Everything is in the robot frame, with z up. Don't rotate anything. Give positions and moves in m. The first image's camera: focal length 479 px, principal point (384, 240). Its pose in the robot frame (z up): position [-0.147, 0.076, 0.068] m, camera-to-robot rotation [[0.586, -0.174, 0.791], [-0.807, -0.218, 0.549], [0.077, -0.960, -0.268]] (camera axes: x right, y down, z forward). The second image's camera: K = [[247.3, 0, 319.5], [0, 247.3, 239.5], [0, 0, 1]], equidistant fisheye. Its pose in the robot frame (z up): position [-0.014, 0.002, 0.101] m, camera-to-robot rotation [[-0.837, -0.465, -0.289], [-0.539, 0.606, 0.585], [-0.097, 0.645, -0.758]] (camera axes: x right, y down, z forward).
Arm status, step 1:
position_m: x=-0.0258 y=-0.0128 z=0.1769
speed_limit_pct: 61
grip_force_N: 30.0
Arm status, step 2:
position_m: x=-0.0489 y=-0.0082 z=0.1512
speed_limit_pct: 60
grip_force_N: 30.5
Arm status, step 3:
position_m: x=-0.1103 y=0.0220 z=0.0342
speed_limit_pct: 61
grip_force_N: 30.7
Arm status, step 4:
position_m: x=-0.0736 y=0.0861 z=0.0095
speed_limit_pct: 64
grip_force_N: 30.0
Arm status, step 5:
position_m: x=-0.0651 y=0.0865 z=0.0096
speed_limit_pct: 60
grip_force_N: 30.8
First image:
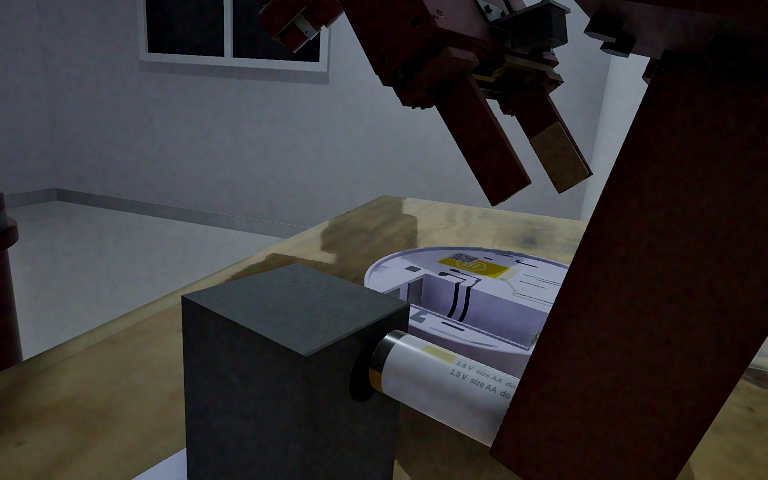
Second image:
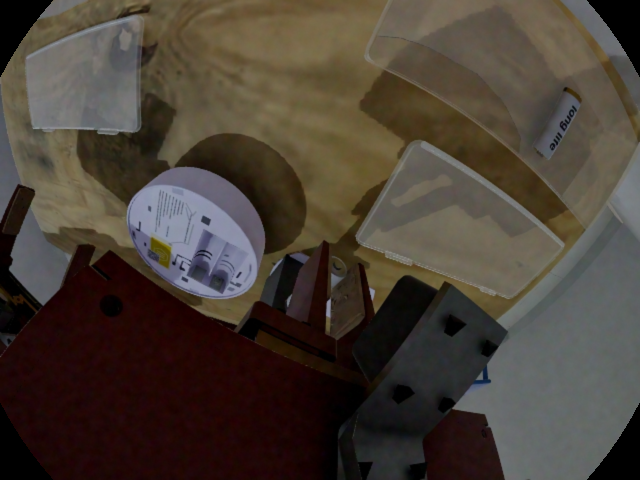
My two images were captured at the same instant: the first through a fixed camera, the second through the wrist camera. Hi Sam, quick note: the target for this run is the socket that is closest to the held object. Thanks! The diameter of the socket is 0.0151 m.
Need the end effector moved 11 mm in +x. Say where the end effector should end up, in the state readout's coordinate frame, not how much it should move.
x=-0.0541 y=0.0865 z=0.0096
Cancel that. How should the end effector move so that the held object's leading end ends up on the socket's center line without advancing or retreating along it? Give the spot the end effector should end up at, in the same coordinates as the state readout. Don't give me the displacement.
x=-0.0667 y=0.0865 z=0.0059
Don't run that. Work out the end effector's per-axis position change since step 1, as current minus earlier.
x=-0.0393 y=0.0993 z=-0.1673
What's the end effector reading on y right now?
0.0865
